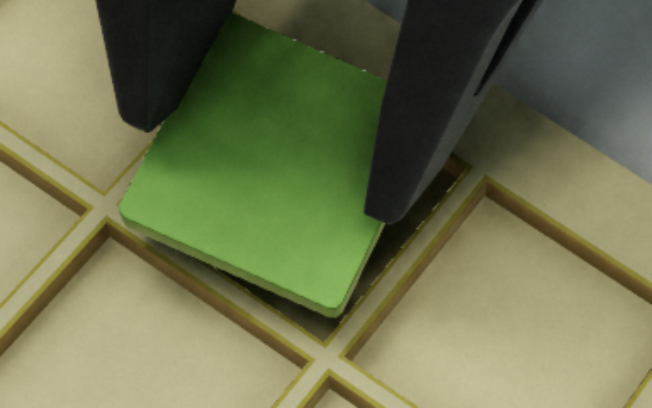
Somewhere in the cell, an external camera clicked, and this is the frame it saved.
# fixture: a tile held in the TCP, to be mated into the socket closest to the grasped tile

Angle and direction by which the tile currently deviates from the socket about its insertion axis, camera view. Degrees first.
12° counterclockwise
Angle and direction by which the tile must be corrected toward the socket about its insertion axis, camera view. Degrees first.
12° clockwise
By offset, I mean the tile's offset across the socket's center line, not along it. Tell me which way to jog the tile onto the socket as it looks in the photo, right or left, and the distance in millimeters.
Right, 2 millimeters
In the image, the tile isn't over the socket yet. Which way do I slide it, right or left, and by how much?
Right, 2 mm
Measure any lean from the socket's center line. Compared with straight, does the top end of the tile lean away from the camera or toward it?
toward
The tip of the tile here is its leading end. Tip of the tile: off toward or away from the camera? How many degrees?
Away, 10°
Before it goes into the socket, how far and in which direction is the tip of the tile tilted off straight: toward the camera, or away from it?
10° away from the camera
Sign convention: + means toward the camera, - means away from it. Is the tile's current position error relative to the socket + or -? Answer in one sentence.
The error is +.
